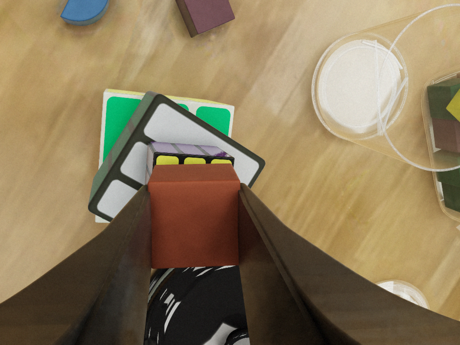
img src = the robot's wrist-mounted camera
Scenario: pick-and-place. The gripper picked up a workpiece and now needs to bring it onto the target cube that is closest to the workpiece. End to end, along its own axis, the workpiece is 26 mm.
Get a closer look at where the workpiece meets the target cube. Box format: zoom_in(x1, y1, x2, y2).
zoom_in(120, 130, 270, 280)
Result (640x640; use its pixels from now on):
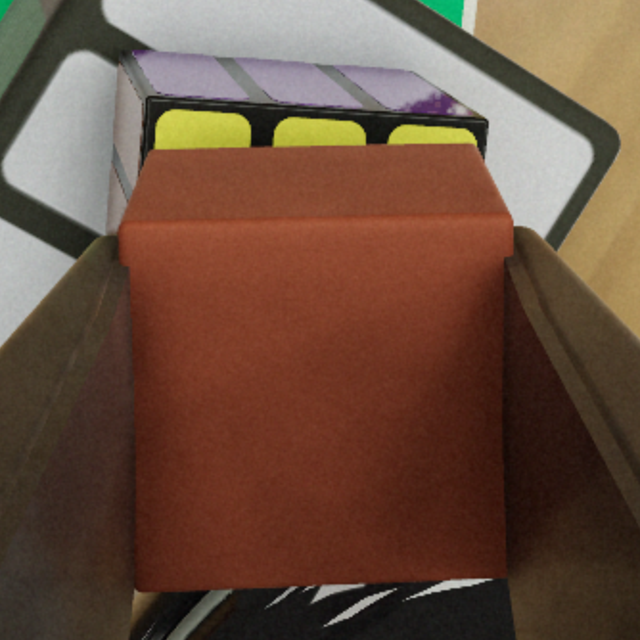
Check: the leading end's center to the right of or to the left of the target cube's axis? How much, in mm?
left, 0.4 mm
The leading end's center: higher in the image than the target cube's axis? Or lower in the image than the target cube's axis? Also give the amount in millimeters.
lower, 0.2 mm
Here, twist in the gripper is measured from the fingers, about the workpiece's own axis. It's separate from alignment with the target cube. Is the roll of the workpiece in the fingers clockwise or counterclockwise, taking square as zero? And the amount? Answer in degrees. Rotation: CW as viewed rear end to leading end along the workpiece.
0°
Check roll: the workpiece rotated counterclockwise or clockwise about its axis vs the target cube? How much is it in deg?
counterclockwise, 7°
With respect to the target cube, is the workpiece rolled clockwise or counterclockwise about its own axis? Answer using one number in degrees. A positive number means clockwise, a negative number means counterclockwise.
-7
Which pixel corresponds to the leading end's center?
[316, 303]
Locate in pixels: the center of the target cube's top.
[307, 277]
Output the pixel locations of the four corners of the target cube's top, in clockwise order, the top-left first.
[145, 94], [492, 118], [455, 446], [118, 439]
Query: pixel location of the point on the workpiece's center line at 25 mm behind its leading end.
[321, 404]
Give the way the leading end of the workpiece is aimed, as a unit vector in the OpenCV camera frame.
[-0.09, -0.21, 0.97]
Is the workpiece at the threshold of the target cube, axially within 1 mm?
no
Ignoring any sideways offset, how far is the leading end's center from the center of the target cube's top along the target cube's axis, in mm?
7.0 mm
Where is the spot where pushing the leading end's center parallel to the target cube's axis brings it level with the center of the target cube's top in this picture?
[301, 280]
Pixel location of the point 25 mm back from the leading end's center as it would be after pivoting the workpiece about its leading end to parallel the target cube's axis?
[382, 401]
